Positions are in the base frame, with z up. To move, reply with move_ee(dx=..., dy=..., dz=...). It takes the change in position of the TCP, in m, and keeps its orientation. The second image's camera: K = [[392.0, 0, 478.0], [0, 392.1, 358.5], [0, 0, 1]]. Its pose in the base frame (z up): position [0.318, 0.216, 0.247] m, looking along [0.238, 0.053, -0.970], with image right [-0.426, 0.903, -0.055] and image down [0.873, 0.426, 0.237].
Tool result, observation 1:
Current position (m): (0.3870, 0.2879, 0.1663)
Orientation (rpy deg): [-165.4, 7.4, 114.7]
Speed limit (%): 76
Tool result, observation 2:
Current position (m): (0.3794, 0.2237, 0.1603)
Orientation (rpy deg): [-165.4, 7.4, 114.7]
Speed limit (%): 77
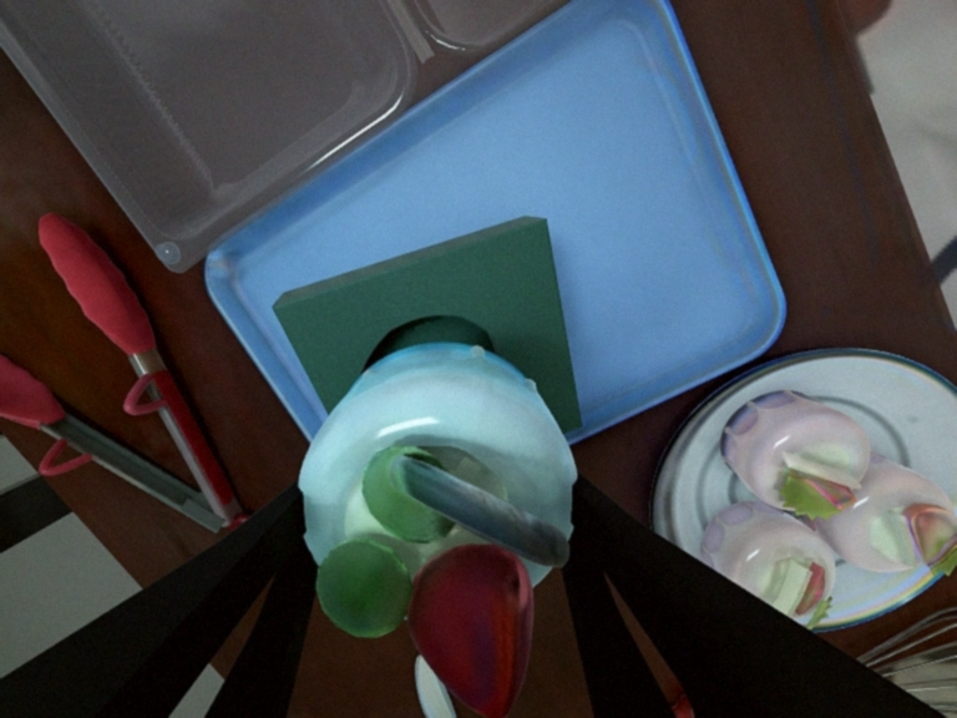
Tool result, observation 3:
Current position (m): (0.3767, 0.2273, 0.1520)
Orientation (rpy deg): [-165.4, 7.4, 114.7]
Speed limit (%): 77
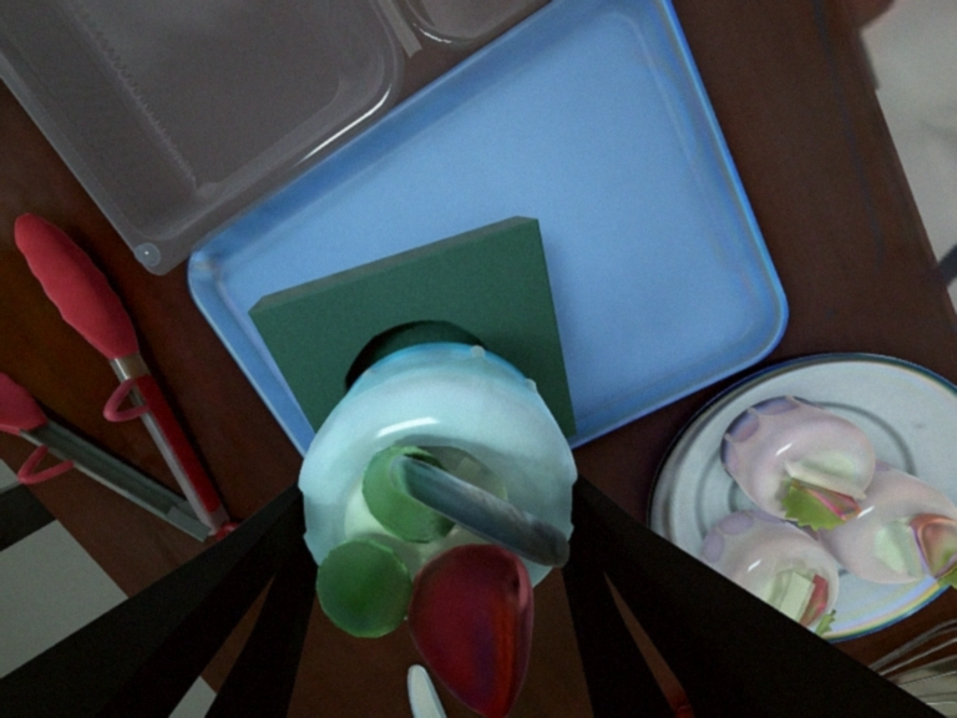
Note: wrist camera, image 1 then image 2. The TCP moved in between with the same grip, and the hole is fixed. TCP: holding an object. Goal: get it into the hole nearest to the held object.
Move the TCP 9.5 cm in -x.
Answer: move_ee(dx=-0.0950, dy=0.0000, dz=0.0000)
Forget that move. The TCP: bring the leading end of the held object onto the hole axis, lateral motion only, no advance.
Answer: move_ee(dx=0.0084, dy=0.0053, dz=-0.0020)
